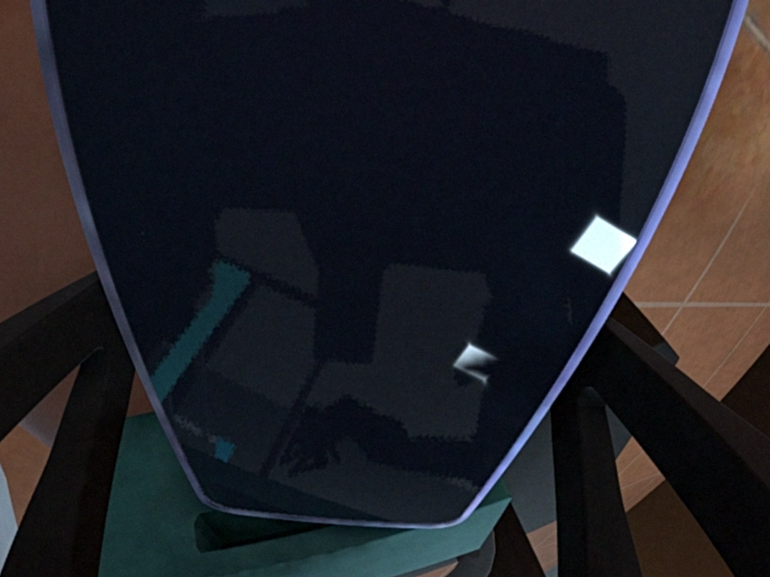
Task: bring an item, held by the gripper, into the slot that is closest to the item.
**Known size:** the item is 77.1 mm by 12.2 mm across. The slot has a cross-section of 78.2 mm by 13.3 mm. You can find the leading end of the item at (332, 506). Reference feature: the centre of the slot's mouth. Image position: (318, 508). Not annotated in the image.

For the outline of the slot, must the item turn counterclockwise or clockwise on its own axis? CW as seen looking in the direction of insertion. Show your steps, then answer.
Across its leading end, its midline runs from (222, 495) to (443, 512)
Matched to the slot, that would run from (221, 527) to (436, 482)
So it's rolled about 18° clockwise
So: Counterclockwise
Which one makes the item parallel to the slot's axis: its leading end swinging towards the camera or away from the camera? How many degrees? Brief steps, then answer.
Leading end at (332, 506)
50 mm back along its center line: (342, 417)
If it were straight, that would be at (318, 411)
The difference has a component of 9.9 px towards the camera
At about 3.96 px/mm, that's 9.9 / 3.96 = 2.5 mm
Its tail end leans asin(2.5 / 50) = 3° that way, so its leading end points away from the camera
So: Towards, 3°
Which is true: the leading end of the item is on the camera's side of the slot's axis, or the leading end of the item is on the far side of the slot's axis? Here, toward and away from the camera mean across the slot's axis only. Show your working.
Leading end at (332, 506), slot at (318, 508)
Gap along the axis ≈ 3.1 mm
Pushed straight in, it lands at (333, 510)
Its miss has a component of 5.1 px towards the camera
Scale that way ≈ 2.98 px/mm
Offset = 5.1 / 2.98 = 1.7 mm
So: Camera's side
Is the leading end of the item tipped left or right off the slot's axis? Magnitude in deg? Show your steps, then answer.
Leading end at (332, 506)
50 mm back along its center line: (342, 417)
If it were straight, that would be at (318, 411)
The difference has a component of 21.9 px right
At about 4.84 px/mm, that's 21.9 / 4.84 = 4.5 mm
Its tail end leans asin(4.5 / 50) = 5° that way, so its leading end points left
So: Left, 5°
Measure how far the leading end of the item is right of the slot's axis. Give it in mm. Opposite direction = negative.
4.5
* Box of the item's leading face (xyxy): [218, 478, 444, 529]
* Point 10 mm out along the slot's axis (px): (314, 495)
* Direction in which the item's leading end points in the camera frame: [-0.08, 0.66, 0.74]
